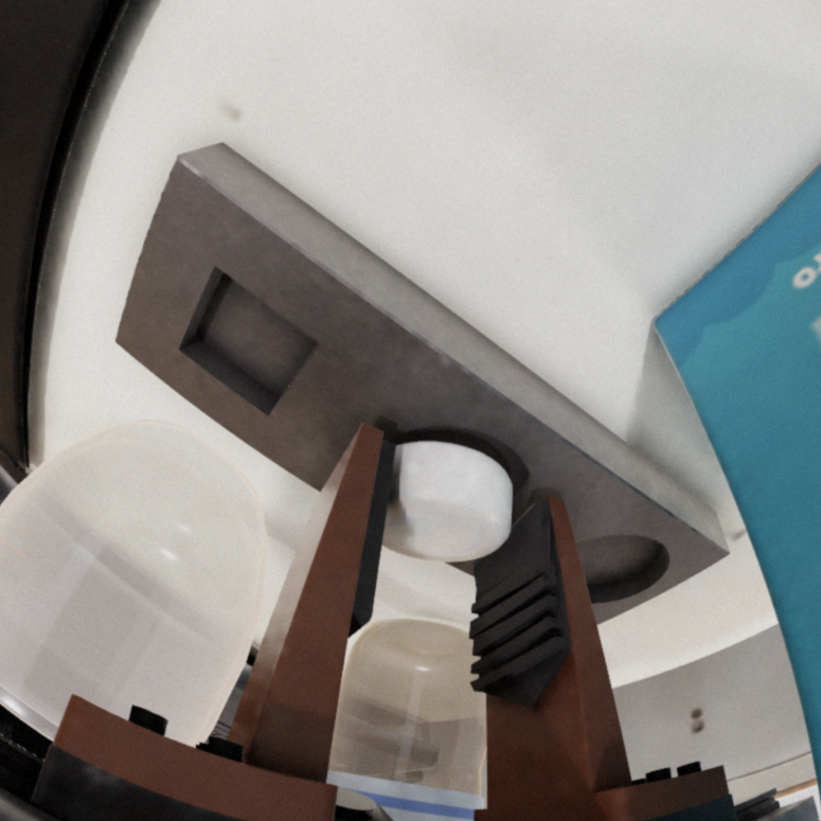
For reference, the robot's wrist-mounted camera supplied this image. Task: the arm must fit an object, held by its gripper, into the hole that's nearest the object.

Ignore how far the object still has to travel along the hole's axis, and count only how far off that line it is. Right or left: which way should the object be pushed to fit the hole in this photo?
It should be pushed to the right.
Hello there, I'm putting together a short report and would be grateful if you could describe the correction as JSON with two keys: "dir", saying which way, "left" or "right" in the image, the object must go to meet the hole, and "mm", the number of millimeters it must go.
{"dir": "right", "mm": 3}
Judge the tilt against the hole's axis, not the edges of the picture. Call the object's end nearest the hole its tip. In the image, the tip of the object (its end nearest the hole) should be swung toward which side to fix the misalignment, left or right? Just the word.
right
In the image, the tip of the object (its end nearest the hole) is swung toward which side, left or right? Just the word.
left
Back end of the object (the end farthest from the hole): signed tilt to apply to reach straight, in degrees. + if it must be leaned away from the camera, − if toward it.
-9°
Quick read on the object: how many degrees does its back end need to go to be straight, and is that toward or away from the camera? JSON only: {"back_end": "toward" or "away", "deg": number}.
{"back_end": "toward", "deg": 9}
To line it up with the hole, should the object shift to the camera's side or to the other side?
the other side
